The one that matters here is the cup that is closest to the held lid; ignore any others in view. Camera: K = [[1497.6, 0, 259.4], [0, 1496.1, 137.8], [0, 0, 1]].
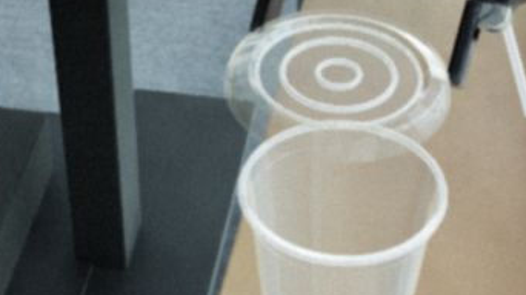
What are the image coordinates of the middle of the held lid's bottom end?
[337, 88]
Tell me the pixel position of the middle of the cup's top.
[342, 186]
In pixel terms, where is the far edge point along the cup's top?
[345, 119]
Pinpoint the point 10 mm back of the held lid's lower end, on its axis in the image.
[338, 70]
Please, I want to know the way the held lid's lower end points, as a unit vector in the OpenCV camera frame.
[-0.03, 0.76, 0.64]
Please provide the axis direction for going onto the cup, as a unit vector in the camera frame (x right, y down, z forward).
[0.00, 0.76, 0.65]
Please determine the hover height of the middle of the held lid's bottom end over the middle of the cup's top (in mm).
47.3 mm
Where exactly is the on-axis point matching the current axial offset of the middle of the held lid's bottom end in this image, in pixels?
[347, 104]
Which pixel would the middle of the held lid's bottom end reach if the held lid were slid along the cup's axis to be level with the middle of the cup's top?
[333, 170]
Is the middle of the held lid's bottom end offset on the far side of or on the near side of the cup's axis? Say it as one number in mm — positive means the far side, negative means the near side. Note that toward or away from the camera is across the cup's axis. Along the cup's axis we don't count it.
+10.3
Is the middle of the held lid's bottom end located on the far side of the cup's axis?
yes
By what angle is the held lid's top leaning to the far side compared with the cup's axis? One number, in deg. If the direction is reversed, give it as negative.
+1
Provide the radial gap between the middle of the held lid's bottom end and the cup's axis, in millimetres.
11.3 mm
